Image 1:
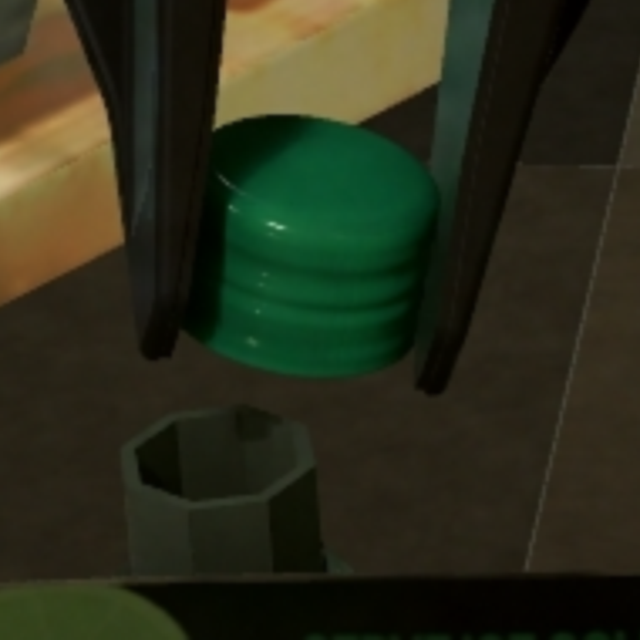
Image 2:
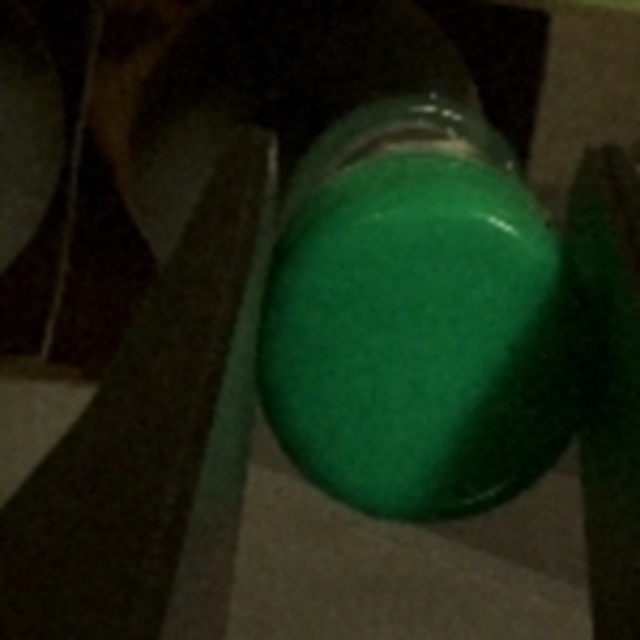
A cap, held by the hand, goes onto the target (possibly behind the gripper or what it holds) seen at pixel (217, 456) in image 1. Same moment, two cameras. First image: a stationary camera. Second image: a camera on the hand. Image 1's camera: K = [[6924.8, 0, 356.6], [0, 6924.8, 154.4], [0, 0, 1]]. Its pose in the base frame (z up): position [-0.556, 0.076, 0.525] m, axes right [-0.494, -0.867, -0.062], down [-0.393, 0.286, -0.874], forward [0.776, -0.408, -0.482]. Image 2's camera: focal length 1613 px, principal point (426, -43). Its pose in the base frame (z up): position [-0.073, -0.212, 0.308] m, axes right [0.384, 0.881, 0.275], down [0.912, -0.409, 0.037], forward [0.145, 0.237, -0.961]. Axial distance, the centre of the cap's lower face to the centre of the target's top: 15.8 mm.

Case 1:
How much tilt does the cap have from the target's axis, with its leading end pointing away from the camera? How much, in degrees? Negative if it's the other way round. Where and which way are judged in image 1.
-1
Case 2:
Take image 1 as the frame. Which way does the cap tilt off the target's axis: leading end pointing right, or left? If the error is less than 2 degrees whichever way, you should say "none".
left
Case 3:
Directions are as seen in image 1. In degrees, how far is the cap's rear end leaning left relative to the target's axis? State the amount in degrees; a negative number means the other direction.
-14
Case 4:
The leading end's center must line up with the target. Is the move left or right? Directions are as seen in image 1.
left
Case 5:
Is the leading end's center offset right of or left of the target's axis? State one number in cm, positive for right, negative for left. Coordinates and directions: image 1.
+0.83
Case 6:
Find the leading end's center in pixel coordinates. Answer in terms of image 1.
(289, 313)
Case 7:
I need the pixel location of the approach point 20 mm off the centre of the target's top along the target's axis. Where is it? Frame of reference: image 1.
(202, 283)
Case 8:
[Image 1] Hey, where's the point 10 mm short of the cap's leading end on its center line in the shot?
(307, 225)
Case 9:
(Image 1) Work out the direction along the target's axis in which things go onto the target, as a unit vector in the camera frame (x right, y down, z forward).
[0.06, 0.87, 0.48]
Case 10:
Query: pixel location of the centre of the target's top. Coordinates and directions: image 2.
(458, 262)
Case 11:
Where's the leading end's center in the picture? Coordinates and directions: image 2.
(418, 304)
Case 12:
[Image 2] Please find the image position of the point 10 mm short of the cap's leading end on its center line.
(423, 337)
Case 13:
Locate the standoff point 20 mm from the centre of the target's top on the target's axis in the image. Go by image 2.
(531, 316)
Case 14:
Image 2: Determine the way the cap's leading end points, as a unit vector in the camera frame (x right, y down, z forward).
[-0.04, -0.04, 1.00]
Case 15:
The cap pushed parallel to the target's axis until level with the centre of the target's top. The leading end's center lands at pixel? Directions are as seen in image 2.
(372, 261)
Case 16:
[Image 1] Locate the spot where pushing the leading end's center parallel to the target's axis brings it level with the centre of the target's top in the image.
(300, 450)
